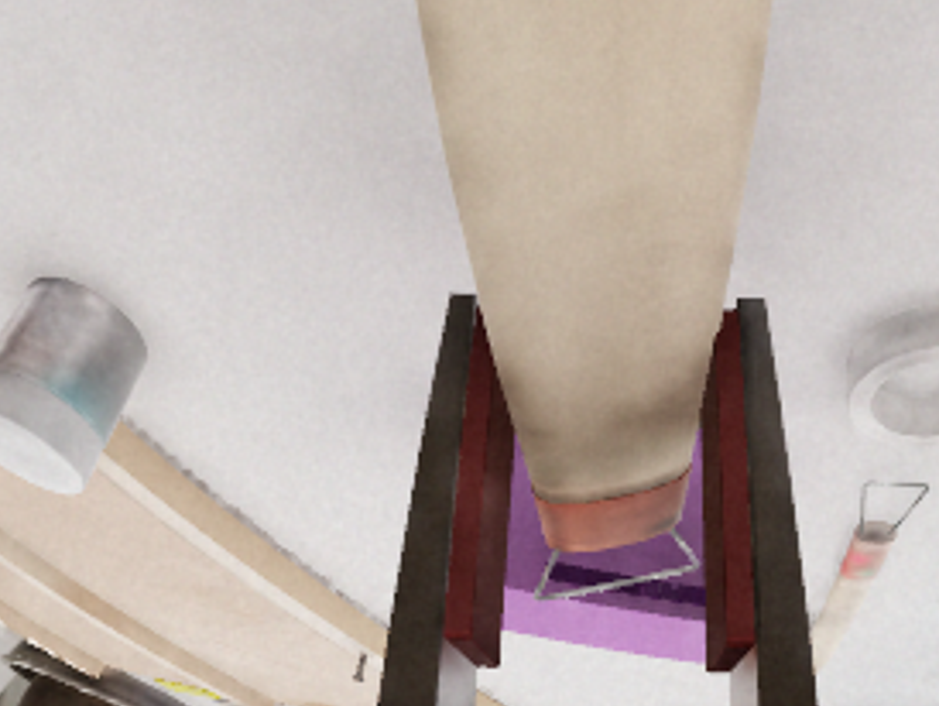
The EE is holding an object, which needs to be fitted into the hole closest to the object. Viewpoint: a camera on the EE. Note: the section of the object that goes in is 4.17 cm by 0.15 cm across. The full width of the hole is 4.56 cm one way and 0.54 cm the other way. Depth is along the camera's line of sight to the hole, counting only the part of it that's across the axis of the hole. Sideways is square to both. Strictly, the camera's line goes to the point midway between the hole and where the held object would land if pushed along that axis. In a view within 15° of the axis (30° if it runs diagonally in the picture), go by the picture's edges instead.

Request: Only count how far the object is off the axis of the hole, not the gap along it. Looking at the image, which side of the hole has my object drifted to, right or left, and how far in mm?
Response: Left, 3.3 mm

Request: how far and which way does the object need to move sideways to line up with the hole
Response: 3.3 mm right

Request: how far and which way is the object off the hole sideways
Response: 3.3 mm left

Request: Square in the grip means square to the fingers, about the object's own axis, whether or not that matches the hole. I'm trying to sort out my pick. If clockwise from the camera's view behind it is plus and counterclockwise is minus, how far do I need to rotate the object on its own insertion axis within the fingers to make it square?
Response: 13.1°

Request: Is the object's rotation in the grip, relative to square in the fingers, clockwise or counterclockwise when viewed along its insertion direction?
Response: Counterclockwise

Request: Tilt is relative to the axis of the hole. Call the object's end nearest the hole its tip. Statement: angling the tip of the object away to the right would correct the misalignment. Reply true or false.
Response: false

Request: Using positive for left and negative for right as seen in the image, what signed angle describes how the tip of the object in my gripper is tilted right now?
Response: -5.0°

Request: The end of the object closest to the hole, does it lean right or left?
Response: It leans right.

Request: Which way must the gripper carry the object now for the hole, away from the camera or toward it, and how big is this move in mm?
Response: Away from the camera, 4.7 mm.

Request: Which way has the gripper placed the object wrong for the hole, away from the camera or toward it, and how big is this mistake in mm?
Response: Toward the camera, 4.7 mm.

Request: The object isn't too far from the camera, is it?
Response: No, it isn't.

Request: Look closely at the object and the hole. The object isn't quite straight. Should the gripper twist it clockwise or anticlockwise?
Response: clockwise

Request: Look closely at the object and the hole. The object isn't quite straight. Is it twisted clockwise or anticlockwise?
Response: anticlockwise

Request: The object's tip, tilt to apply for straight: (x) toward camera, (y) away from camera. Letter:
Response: x
